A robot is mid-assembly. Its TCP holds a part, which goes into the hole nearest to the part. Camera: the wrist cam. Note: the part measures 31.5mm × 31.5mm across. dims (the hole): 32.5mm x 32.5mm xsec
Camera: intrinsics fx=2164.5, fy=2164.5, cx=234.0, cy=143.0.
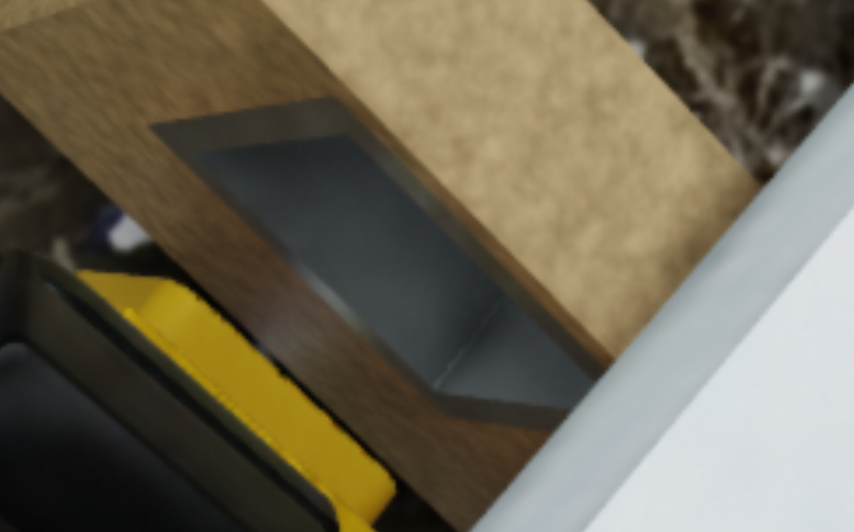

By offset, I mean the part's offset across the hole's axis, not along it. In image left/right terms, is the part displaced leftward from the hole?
Yes
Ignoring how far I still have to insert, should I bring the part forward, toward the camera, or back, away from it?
I should bring it forward.
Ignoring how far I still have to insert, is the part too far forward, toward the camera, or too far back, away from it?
It's too far back.
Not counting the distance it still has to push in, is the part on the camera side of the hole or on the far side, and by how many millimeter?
On the far side, 4 mm.
